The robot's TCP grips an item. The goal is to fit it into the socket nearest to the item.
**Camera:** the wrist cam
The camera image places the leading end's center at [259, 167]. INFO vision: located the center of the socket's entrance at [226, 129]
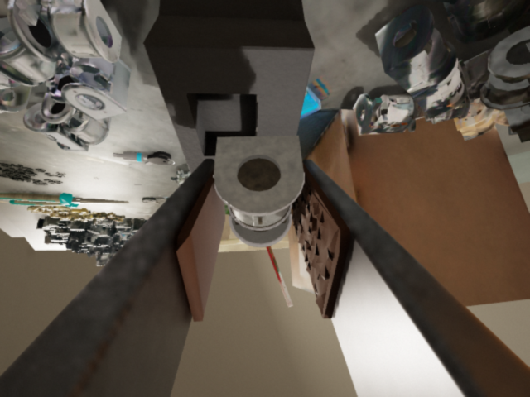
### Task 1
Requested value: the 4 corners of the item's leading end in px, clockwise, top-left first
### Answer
[217, 137], [298, 135], [288, 189], [231, 190]
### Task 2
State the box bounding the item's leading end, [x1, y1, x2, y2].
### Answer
[217, 135, 298, 190]
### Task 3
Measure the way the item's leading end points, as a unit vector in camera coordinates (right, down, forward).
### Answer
[-0.03, -0.88, 0.47]
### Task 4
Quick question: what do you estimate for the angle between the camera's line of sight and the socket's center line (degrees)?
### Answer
40
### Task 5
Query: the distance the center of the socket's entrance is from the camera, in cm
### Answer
12.6 cm
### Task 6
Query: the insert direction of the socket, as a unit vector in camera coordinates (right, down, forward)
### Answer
[-0.05, -0.84, 0.54]
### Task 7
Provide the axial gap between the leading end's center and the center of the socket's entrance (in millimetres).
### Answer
35.6
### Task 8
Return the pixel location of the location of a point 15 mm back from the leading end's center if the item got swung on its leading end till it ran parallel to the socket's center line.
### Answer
[260, 197]
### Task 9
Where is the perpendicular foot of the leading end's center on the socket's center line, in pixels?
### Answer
[223, 181]
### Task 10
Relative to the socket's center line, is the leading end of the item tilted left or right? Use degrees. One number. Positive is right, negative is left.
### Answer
0
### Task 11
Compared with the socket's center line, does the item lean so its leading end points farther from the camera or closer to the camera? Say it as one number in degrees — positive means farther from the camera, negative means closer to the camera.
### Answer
-5
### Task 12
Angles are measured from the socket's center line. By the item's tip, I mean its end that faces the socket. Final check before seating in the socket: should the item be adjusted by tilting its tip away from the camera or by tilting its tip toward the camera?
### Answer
It should be adjusted by tilting its tip 5° away from the camera.
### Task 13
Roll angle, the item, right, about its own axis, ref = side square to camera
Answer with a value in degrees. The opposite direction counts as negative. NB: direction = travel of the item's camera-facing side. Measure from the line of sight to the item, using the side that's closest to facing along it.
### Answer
0
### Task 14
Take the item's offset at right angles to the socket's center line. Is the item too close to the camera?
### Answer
Yes.
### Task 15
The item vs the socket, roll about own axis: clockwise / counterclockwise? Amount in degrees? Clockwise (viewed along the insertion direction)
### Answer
3 degrees counterclockwise
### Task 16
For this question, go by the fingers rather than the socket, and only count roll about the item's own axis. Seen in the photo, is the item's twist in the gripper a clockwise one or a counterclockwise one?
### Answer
It's a counterclockwise twist.
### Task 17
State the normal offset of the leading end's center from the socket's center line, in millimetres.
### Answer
18.6
